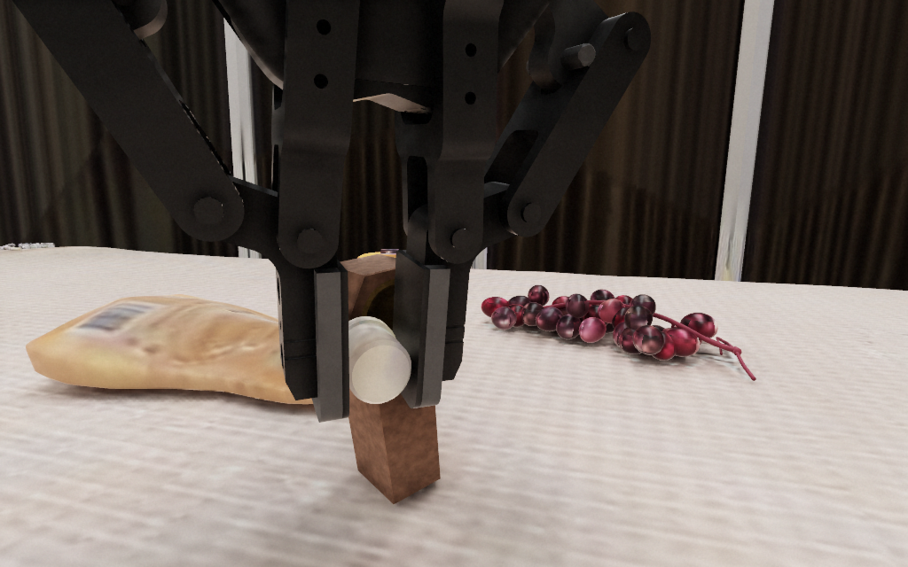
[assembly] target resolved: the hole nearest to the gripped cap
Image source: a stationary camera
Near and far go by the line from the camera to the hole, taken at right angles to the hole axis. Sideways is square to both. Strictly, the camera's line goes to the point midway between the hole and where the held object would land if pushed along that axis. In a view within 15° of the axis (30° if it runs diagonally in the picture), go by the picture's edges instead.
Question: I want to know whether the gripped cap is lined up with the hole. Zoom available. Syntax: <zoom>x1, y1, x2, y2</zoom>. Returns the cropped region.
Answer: <zoom>260, 210, 560, 510</zoom>
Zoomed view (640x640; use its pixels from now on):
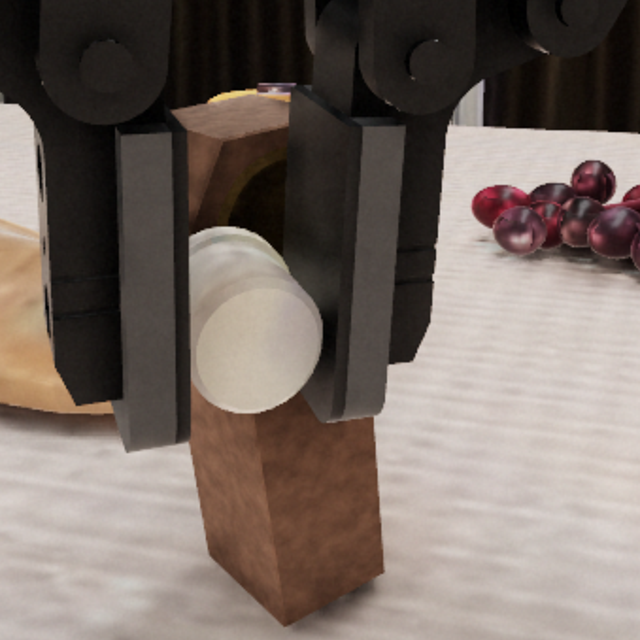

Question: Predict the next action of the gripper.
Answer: Tilt the gripped cap's back end 11 deg up in the image and 10 deg farther from the camera, pivoting on its leading end. Shift the gripped cap 10.8 mm up in the image and 9.8 mm farther from the camera. Then slide it straight in.
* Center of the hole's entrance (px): (295, 236)
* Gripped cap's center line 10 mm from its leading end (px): (239, 321)
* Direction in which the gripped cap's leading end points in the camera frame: [-0.39, -0.25, 0.89]
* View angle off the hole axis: 34 deg
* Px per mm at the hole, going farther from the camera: 5.9
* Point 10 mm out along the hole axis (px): (334, 252)
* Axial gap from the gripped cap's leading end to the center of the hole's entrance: 4.4 mm
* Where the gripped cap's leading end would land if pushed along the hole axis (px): (205, 283)
